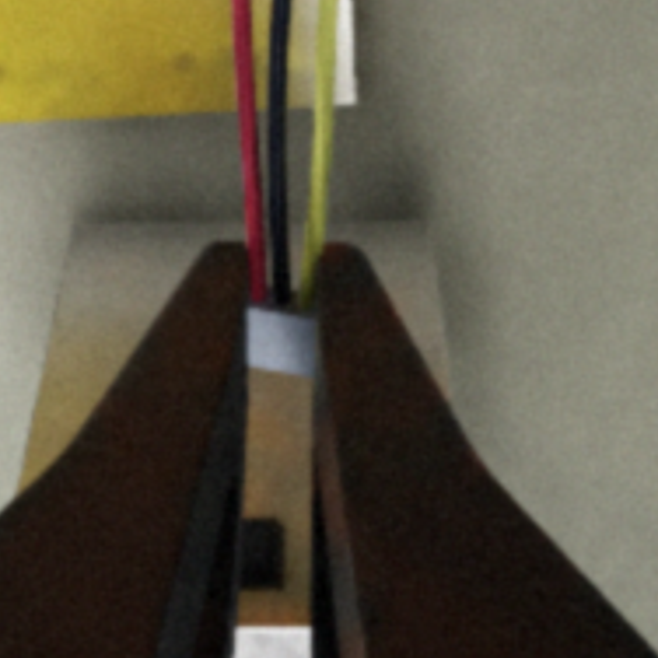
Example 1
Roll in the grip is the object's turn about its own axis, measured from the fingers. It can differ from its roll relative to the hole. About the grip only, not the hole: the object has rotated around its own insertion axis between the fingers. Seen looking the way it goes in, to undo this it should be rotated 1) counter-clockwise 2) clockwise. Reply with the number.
1

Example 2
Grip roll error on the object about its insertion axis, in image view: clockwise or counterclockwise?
clockwise

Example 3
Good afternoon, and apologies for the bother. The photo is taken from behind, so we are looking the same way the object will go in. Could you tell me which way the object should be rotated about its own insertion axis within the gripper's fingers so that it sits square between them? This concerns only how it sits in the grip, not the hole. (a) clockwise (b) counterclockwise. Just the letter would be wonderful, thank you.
b

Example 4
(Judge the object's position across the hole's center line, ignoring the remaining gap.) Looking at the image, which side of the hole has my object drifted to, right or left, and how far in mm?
Right, 6.0 mm

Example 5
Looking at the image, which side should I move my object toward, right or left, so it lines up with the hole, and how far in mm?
Left, 6.0 mm

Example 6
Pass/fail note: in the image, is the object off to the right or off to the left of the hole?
Off to the right

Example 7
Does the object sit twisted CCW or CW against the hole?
It sits twisted 13° CW.

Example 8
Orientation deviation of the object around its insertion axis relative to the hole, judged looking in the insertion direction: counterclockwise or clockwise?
clockwise

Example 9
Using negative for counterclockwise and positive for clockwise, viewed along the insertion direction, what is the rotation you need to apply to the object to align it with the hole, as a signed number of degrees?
-13°

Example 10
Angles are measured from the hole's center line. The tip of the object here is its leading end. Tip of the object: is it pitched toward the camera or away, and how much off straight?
Away, 5°
